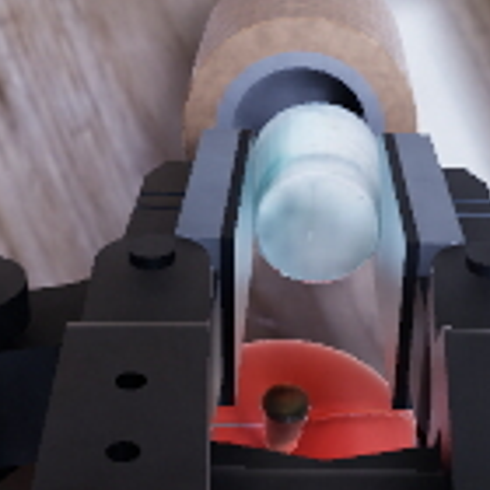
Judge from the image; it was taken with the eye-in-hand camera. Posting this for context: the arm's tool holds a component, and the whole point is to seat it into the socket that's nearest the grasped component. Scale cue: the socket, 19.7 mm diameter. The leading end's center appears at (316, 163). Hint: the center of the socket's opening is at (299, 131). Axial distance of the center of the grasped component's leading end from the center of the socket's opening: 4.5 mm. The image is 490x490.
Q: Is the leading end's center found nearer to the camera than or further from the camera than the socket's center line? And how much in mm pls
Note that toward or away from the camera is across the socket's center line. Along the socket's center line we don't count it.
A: further, 3.0 mm
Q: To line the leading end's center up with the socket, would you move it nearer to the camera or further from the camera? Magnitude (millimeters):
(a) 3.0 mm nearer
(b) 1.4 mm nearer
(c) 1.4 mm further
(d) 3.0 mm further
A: a
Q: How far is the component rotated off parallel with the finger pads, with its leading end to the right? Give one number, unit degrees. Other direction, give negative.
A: 0
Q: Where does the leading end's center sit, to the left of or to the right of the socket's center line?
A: right
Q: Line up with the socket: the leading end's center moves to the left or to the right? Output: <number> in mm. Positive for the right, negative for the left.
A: -2.4
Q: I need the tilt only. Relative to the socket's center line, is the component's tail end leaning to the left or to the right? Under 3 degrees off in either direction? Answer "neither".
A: neither
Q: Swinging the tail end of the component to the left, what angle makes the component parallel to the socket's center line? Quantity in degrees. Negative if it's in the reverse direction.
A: 0
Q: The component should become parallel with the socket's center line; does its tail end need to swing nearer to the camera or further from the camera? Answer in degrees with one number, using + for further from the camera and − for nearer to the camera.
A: 0
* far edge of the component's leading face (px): (315, 221)
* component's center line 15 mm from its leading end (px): (316, 212)
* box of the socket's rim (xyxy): [231, 67, 367, 192]
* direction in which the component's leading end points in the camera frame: [0.01, -0.46, 0.89]
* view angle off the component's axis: 25 degrees
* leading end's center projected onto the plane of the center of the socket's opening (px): (316, 150)
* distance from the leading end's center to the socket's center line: 3.9 mm
